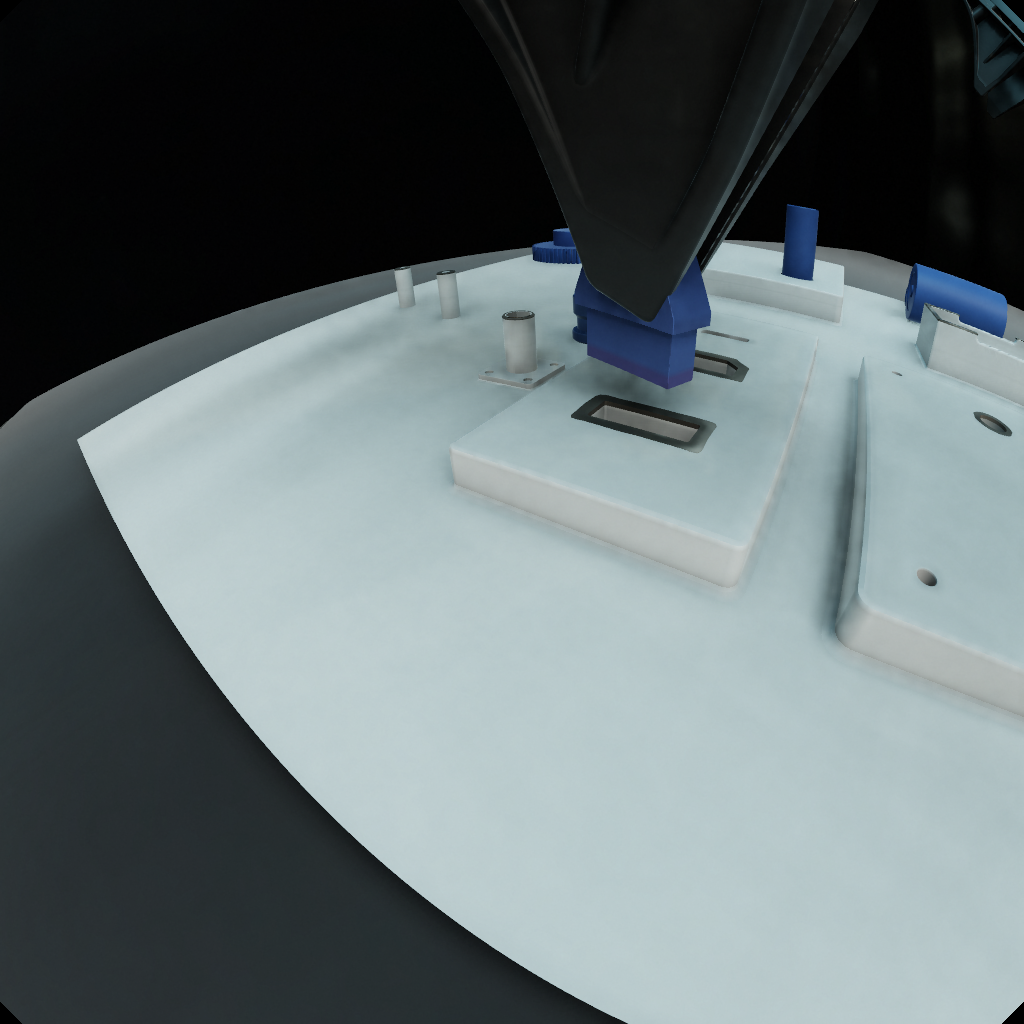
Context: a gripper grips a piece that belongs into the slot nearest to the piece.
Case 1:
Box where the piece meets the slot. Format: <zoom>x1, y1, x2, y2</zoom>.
<zoom>570, 270, 790, 490</zoom>
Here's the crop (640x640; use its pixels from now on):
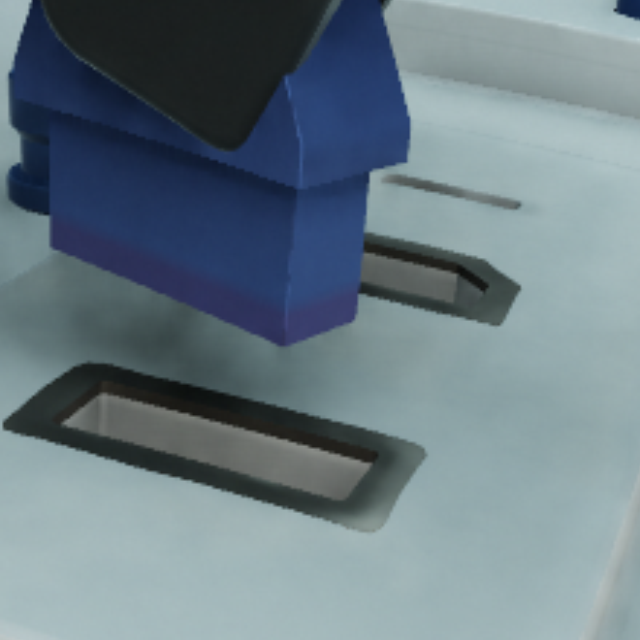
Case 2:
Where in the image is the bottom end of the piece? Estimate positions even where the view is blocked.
[197, 281]
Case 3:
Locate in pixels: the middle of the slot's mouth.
[214, 435]
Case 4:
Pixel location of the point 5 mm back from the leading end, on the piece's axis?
[201, 201]
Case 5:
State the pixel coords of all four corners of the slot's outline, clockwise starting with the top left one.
[46, 421], [100, 379], [382, 452], [344, 503]
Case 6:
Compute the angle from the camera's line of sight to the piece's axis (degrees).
69
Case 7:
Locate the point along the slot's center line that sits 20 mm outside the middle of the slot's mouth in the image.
[231, 115]
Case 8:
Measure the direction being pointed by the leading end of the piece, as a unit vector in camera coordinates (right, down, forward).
[0.06, 0.78, 0.62]
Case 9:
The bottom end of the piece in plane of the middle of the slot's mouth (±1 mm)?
No
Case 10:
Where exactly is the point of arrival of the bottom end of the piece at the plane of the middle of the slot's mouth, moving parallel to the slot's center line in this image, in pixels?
[189, 425]
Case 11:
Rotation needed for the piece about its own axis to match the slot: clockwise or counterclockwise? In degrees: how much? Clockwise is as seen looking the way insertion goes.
19 degrees counterclockwise
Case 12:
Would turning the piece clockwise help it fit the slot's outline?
No.
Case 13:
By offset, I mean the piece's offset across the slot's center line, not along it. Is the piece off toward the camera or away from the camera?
away from the camera
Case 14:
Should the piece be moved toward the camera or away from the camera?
toward the camera
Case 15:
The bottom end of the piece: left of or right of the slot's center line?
Left
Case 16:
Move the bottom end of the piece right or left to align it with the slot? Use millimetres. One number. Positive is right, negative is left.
1.6
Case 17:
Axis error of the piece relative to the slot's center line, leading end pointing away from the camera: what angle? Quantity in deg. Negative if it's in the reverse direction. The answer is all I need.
1
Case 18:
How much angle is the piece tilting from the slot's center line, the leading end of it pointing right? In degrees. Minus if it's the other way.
-1
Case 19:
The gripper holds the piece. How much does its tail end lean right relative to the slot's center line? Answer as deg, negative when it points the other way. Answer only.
1
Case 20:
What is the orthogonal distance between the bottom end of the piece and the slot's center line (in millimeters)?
2.0
